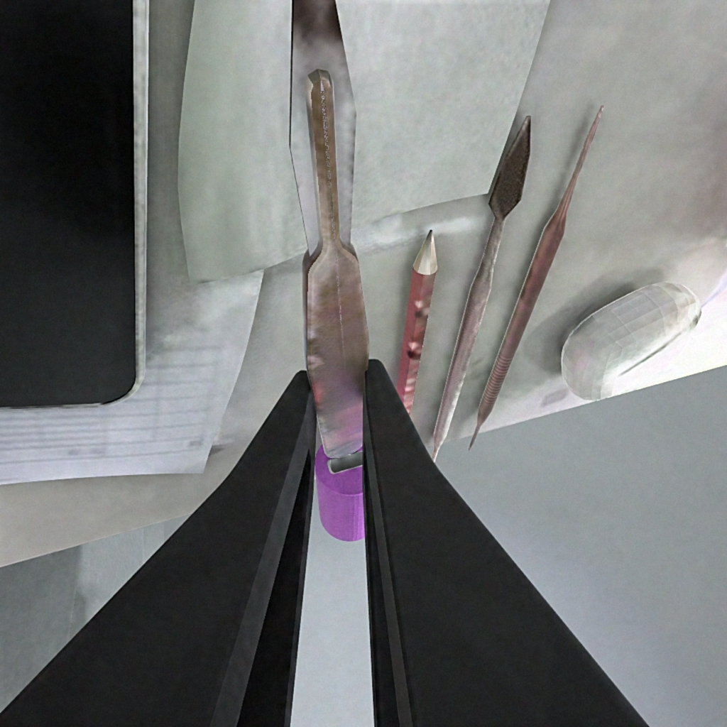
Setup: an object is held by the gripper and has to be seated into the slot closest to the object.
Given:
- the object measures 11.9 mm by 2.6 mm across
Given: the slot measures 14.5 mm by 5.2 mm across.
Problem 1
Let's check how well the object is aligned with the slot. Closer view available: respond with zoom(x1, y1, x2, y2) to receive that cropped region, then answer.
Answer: zoom(200, 290, 430, 520)
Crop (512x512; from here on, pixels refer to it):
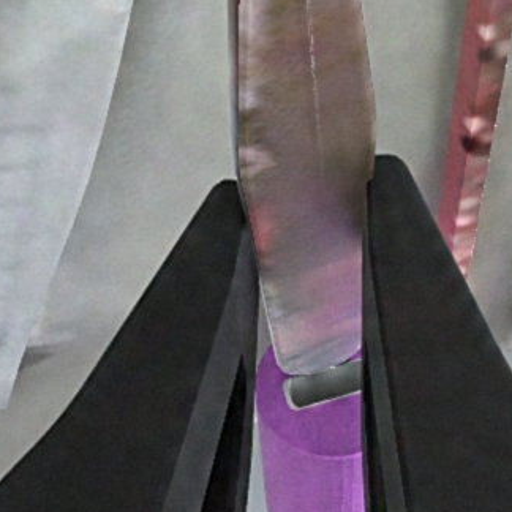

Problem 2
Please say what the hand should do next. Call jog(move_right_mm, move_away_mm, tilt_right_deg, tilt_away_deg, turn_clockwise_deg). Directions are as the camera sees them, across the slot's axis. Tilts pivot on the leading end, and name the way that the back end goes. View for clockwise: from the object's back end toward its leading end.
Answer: jog(2.1, 4.1, 0, 18, 0)

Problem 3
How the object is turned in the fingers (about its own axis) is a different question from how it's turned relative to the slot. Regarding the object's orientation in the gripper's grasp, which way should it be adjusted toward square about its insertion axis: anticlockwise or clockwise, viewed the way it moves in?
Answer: Clockwise
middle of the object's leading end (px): (320, 363)
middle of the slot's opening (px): (334, 382)
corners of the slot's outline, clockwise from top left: (285, 380), (373, 356), (383, 383), (294, 409)
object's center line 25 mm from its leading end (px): (317, 320)
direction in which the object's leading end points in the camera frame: [-0.02, 0.38, 0.92]
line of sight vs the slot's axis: 29°
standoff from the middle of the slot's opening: 12.9 mm
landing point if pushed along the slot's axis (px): (320, 406)
